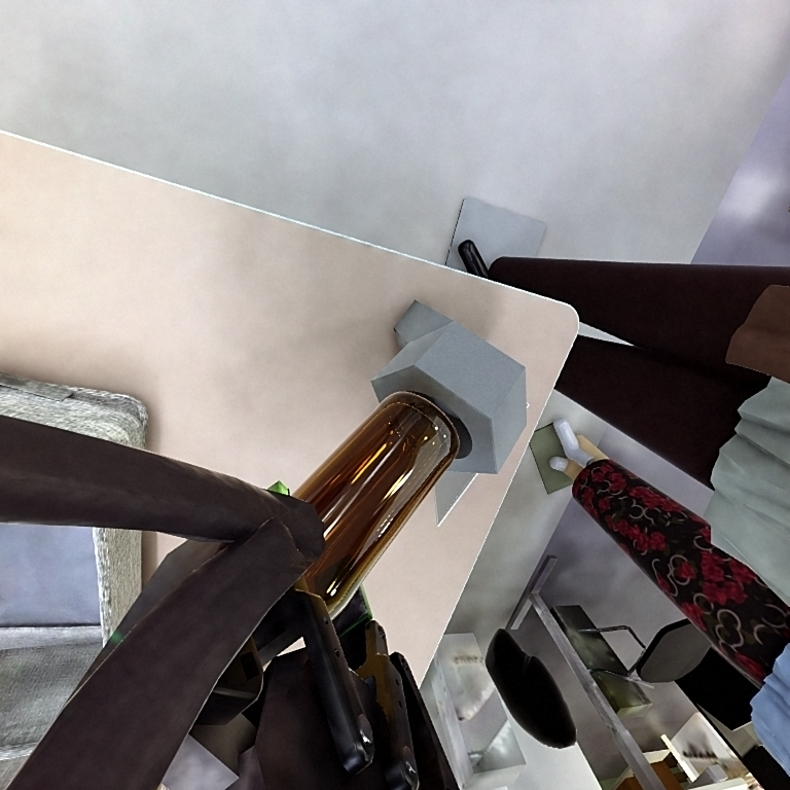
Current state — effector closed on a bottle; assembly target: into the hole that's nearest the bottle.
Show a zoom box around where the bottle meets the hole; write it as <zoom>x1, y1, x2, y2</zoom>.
<zoom>240, 300, 550, 610</zoom>
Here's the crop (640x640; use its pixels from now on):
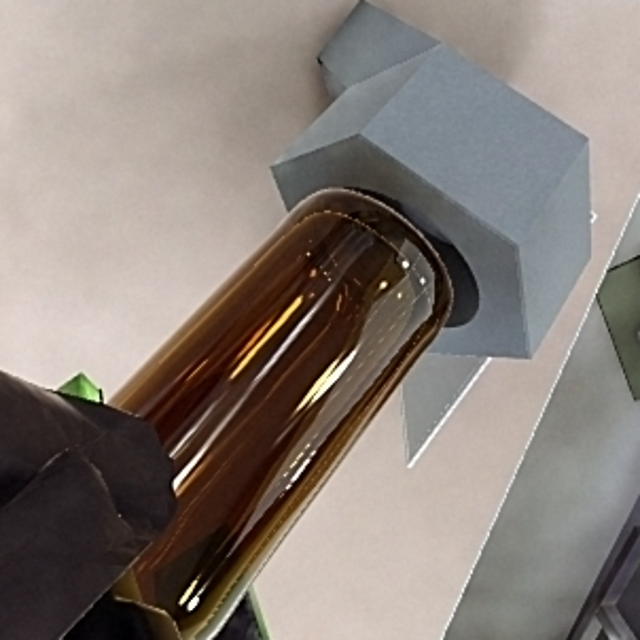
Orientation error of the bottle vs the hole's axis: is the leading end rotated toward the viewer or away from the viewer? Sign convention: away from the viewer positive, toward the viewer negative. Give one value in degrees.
-1.7
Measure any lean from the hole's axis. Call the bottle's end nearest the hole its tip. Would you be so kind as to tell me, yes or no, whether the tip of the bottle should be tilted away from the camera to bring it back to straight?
Yes
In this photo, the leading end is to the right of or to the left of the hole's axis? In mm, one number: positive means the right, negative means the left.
-5
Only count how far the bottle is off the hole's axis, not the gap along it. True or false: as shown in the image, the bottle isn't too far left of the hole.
False
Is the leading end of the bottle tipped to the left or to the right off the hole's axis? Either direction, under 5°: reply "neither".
neither
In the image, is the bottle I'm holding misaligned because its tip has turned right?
Yes
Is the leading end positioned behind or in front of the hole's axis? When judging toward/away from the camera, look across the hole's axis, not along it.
in front
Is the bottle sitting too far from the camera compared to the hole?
No
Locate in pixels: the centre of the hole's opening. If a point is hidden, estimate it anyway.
[393, 260]
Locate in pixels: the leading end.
[381, 250]
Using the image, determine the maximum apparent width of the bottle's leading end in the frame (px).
170
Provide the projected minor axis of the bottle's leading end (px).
78
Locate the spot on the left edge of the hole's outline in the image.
[319, 201]
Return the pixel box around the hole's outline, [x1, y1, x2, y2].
[317, 187, 479, 327]
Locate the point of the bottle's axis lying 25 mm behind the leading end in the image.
[328, 312]
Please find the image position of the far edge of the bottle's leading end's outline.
[360, 279]
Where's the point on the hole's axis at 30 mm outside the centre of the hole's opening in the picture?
[335, 335]
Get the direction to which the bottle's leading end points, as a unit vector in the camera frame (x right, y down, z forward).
[0.62, -0.64, 0.46]
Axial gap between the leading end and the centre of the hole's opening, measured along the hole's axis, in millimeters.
2 mm
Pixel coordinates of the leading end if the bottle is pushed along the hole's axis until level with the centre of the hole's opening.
[386, 245]
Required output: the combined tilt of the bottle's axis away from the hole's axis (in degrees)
2.5
